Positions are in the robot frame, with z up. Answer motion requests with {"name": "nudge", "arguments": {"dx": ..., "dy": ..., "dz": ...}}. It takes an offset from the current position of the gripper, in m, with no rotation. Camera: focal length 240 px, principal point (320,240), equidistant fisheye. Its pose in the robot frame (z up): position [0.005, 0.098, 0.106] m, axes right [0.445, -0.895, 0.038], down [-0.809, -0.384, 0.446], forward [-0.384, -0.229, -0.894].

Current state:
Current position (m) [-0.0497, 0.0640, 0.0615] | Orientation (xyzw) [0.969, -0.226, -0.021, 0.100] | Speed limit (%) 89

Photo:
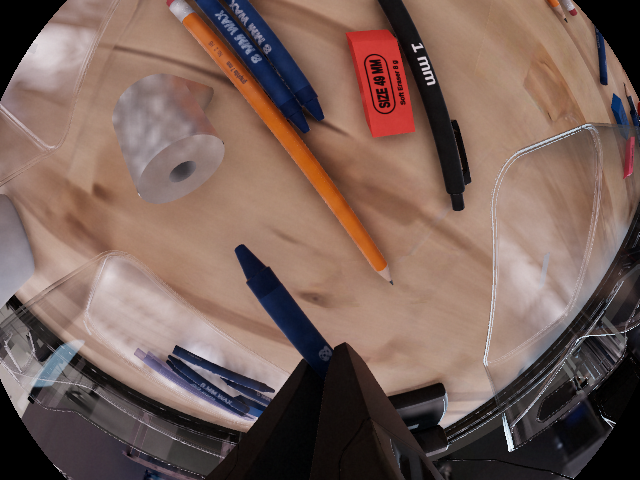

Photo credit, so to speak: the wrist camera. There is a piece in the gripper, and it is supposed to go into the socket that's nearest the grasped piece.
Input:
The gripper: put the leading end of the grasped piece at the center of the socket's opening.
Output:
{"name": "nudge", "arguments": {"dx": 0.0115, "dy": 0.0239, "dz": -0.0059}}
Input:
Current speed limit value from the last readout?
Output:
89%
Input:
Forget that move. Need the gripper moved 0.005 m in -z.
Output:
{"name": "nudge", "arguments": {"dx": 0.0000, "dy": 0.0000, "dz": -0.0050}}
